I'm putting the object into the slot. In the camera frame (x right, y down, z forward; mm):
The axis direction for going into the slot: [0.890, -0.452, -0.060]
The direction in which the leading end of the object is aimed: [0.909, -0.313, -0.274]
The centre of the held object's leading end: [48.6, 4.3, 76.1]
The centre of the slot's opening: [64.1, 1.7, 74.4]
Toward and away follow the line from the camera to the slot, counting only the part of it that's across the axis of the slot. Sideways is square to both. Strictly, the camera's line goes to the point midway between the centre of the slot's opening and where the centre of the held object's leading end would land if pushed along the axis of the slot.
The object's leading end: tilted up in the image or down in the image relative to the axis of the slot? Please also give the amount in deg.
Down, 11°
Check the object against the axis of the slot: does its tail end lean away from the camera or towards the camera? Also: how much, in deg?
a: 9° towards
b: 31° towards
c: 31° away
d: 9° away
d
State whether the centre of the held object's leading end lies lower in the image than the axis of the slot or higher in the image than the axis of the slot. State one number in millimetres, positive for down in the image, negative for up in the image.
-4.7
